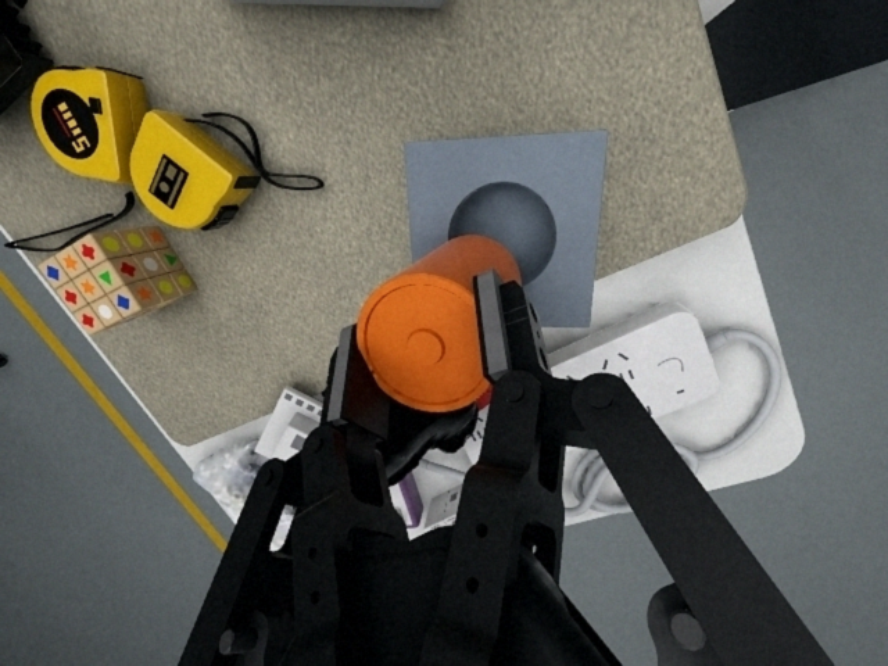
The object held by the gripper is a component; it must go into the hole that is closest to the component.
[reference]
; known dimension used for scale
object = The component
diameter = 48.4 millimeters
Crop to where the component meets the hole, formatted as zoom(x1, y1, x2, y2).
zoom(300, 60, 630, 390)
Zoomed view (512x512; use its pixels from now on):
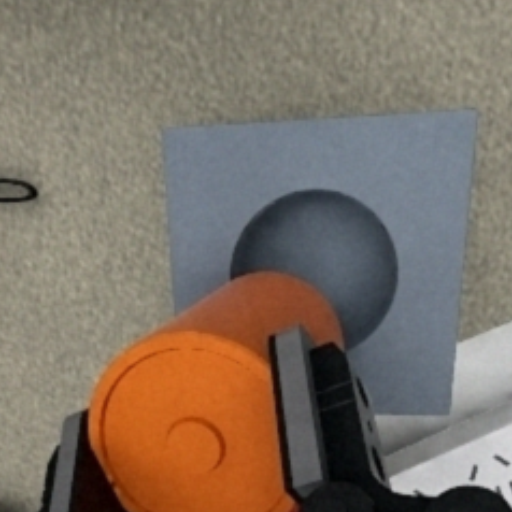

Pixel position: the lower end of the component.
(267, 347)

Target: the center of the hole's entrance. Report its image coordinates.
(311, 278)

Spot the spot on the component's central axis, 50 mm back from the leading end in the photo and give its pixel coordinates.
(230, 398)

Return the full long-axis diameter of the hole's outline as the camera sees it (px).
171 px

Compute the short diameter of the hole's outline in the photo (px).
164 px

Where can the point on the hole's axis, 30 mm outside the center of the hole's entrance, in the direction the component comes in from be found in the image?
(308, 293)

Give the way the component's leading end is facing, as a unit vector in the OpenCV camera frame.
[0.25, -0.37, 0.89]

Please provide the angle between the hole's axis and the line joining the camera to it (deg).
8°

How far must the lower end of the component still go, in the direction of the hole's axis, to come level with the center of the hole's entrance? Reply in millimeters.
Can't tell exactly from nearly end-on: about 0 to 19 mm. A look from the side would settle it.

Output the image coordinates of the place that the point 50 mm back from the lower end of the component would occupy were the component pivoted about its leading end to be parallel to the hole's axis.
(249, 395)

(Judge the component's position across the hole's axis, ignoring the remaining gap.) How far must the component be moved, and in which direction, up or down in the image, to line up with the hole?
21.5 mm up

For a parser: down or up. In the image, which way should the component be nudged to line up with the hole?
up

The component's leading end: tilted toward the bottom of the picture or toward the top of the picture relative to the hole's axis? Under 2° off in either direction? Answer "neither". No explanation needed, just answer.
neither

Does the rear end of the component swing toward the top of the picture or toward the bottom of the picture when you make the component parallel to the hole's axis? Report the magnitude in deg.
up, 1°

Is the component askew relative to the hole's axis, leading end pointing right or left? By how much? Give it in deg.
right, 6°

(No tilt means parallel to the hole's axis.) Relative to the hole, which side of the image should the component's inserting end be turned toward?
Left
